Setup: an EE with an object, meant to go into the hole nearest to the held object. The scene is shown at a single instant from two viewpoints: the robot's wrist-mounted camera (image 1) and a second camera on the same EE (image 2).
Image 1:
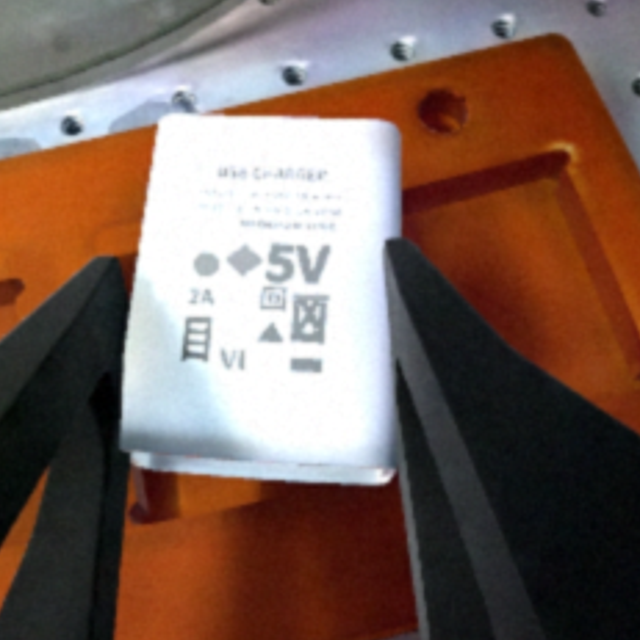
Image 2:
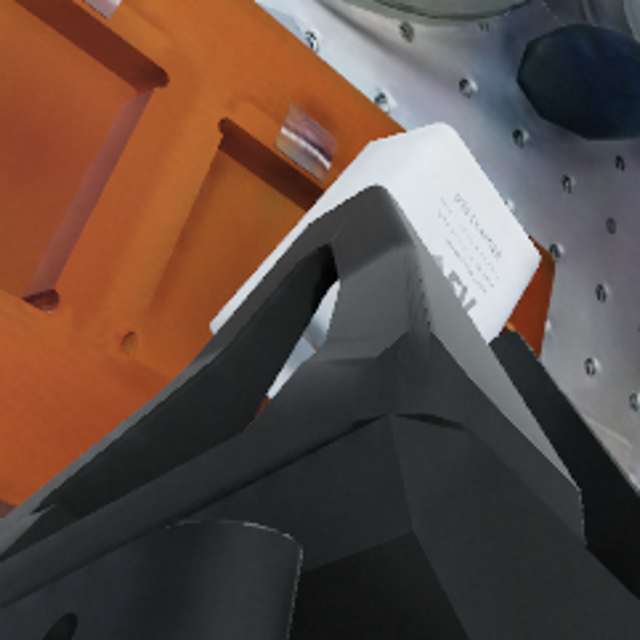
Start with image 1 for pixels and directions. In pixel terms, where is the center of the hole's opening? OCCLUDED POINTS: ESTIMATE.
x=221, y=363

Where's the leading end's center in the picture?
x=275, y=324

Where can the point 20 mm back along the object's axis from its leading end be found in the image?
x=265, y=283

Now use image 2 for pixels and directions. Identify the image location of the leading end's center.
x=348, y=295

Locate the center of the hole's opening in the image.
x=258, y=277

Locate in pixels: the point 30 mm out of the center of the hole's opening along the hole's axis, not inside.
x=375, y=249

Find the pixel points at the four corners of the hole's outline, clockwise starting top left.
x=223, y=112, x=366, y=220, x=296, y=446, x=116, y=351

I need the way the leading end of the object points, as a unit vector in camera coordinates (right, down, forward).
[-0.69, 0.16, 0.70]

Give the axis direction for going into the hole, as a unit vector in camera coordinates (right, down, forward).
[-0.74, 0.22, 0.63]

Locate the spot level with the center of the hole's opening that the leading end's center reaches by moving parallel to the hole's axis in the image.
x=294, y=305

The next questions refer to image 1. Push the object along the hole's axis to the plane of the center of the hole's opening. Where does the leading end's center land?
x=279, y=356

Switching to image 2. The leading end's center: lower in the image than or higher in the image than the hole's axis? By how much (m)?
lower, 0.0064 m

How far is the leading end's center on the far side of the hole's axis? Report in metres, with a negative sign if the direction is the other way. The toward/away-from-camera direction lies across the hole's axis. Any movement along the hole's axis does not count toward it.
0.0067

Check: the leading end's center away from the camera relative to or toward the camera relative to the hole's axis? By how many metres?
away, 0.0067 m

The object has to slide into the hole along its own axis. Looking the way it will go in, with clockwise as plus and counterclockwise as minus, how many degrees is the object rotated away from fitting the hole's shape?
+18°

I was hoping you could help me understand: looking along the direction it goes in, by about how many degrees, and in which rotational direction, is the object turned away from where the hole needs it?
18° clockwise

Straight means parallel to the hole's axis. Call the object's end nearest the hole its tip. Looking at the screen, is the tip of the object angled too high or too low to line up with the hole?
Too high

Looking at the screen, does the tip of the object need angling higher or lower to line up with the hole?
Lower

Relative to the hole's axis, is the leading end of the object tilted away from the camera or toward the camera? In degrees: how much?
away, 5°

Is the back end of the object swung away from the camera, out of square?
No
